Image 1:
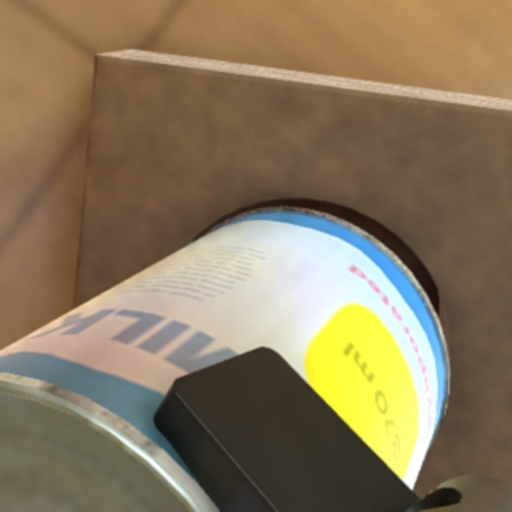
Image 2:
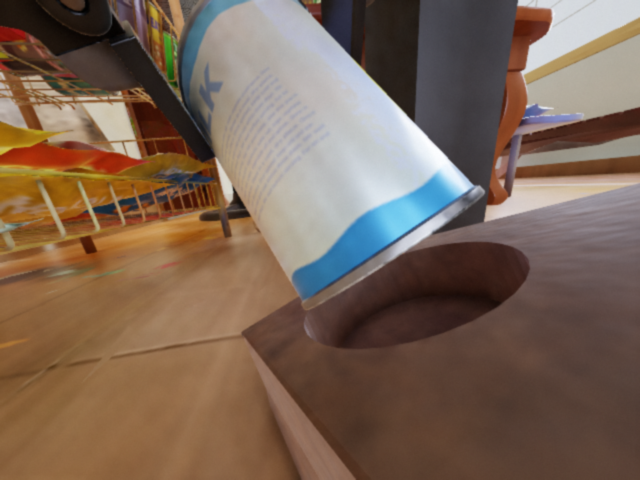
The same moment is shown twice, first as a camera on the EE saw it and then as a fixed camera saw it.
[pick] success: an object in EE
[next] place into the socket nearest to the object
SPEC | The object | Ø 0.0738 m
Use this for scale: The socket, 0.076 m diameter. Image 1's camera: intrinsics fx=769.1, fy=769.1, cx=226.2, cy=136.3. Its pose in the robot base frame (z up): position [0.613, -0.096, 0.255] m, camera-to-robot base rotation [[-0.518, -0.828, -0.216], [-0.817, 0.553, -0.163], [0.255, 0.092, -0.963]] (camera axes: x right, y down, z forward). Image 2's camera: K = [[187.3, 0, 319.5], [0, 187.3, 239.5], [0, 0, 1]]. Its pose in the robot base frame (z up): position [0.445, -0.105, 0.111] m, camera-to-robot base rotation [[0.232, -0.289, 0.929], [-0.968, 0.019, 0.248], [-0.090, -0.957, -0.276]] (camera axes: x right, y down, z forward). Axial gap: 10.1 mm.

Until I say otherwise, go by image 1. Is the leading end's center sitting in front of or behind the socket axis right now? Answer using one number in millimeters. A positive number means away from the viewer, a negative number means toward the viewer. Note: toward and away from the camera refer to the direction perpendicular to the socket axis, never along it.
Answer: -1
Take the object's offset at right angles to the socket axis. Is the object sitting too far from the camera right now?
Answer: No
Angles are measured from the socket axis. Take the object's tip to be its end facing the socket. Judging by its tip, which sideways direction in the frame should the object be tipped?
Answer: Left
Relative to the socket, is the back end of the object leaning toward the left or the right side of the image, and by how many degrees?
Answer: Toward the left side, 15 degrees
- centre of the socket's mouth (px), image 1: (298, 341)
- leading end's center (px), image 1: (296, 352)
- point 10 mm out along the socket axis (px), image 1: (295, 357)
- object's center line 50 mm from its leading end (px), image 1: (206, 455)
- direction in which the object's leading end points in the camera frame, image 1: [0.42, -0.14, 0.90]
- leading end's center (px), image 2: (383, 256)
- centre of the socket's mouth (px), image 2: (391, 281)
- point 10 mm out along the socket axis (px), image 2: (381, 258)
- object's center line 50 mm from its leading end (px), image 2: (315, 165)
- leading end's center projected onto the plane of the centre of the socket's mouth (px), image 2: (393, 279)
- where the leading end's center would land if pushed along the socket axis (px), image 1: (299, 336)
